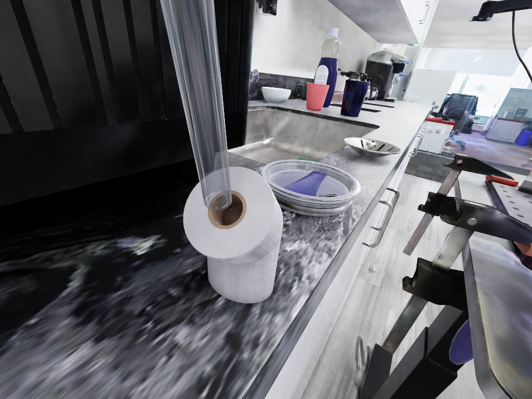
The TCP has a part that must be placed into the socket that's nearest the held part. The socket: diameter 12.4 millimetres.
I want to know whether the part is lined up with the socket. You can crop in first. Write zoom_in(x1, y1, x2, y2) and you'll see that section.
zoom_in(140, 90, 310, 260)
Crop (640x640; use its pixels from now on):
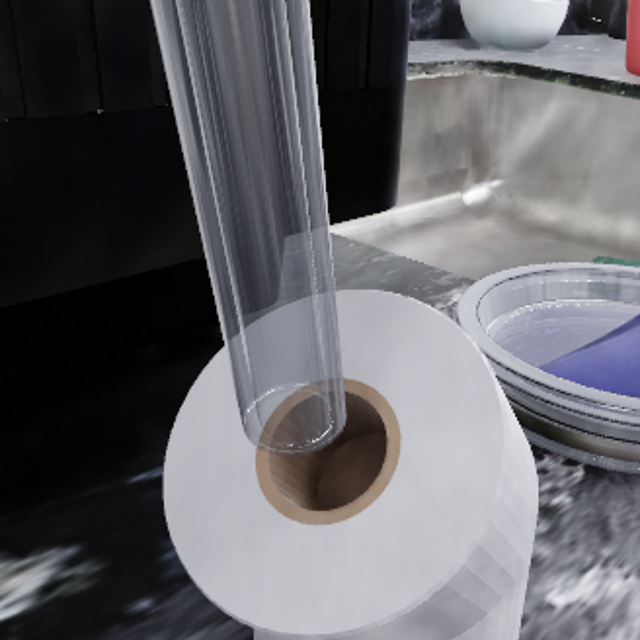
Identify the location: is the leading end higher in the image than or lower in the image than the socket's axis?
Higher
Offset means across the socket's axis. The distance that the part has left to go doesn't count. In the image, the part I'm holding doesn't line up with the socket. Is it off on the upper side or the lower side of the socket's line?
upper
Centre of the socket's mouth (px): (327, 449)
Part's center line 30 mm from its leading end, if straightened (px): (84, 239)
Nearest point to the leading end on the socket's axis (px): (297, 424)
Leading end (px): (294, 418)
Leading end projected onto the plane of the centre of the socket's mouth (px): (324, 443)
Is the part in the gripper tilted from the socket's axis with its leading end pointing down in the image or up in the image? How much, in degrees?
Down, 23°
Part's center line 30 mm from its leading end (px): (246, 99)
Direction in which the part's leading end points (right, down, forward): [-0.04, 0.70, 0.71]
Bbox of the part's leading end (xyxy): [242, 382, 346, 456]
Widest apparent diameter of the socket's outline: 128 px
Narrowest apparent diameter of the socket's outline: 110 px
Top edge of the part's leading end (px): (301, 382)
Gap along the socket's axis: 7.2 mm
